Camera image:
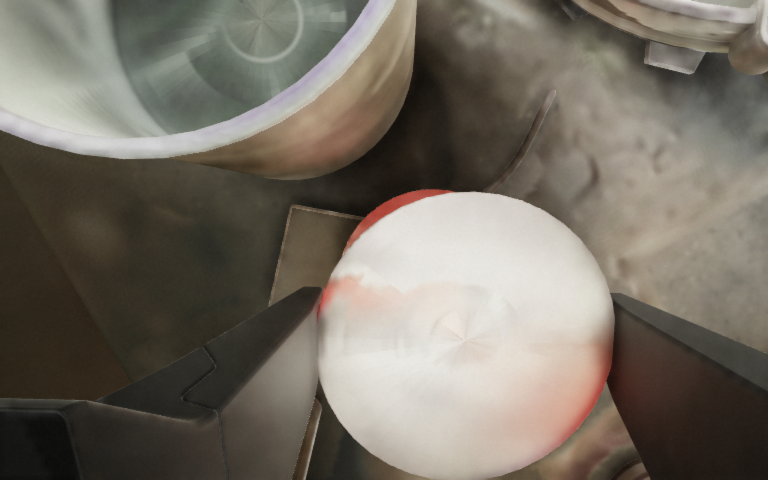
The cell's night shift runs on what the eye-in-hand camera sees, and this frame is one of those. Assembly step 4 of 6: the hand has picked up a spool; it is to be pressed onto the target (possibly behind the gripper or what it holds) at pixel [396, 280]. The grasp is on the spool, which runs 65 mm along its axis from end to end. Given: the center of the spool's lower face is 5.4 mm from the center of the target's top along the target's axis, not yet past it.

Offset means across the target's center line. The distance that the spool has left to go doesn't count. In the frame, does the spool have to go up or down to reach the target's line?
It has to go down in the frame.

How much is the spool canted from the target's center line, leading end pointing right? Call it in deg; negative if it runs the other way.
-1

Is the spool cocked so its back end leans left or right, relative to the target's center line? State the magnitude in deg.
1° right

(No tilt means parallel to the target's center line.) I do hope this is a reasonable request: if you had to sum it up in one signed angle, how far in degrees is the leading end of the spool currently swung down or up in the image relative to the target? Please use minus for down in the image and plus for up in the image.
+2°

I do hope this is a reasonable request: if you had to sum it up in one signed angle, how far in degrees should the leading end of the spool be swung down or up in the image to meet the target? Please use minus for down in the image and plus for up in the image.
-2°

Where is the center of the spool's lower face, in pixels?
(429, 279)

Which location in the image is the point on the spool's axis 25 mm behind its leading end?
(438, 296)

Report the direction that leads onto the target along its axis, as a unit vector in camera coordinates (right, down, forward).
[0.02, -0.07, 1.00]

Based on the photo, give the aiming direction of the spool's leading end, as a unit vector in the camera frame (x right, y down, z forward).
[0.00, -0.10, 0.99]

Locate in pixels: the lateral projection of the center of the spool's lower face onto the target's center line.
(396, 283)

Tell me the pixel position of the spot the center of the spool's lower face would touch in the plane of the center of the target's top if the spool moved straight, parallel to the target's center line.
(428, 277)

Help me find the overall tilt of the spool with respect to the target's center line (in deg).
2
